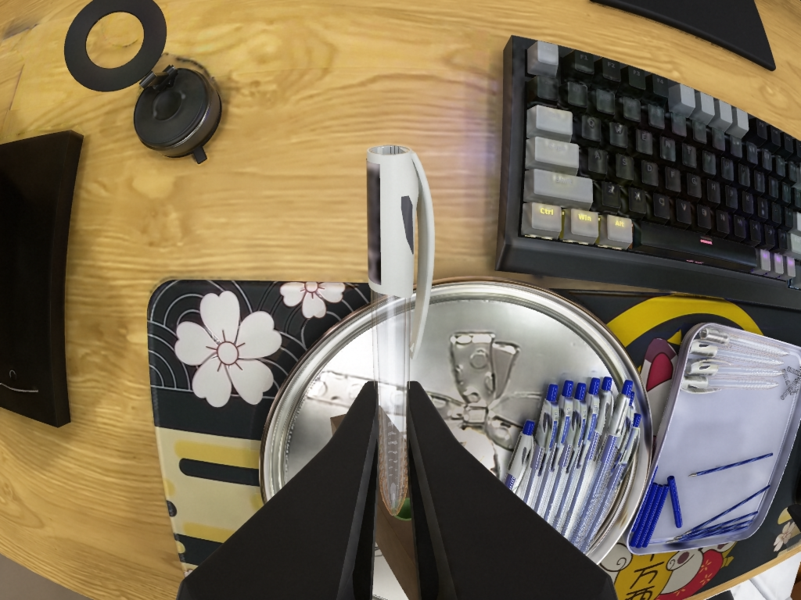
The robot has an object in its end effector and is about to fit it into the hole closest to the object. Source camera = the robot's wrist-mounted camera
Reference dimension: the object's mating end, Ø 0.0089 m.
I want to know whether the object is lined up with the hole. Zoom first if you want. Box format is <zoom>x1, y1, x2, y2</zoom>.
<zoom>330, 430, 480, 580</zoom>
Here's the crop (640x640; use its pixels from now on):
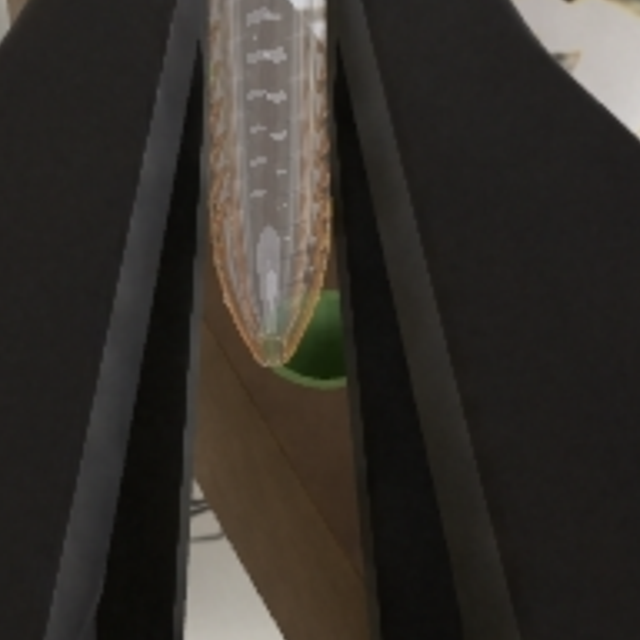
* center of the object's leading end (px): (272, 350)
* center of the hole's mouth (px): (325, 338)
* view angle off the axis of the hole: 40°
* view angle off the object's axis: 26°
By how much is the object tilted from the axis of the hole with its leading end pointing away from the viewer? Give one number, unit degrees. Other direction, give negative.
13
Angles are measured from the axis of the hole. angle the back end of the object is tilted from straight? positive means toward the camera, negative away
+13°
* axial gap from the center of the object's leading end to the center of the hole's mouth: 4.3 mm
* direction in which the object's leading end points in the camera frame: [-0.01, 0.83, 0.56]
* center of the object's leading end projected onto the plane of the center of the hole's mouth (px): (273, 379)
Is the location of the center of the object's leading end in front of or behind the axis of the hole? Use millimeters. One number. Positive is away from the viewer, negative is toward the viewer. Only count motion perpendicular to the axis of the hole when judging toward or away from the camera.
-4.9
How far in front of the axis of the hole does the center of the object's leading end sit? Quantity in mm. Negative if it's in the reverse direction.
4.9
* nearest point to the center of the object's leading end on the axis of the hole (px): (325, 308)
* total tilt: 13°
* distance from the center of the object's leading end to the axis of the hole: 6.8 mm
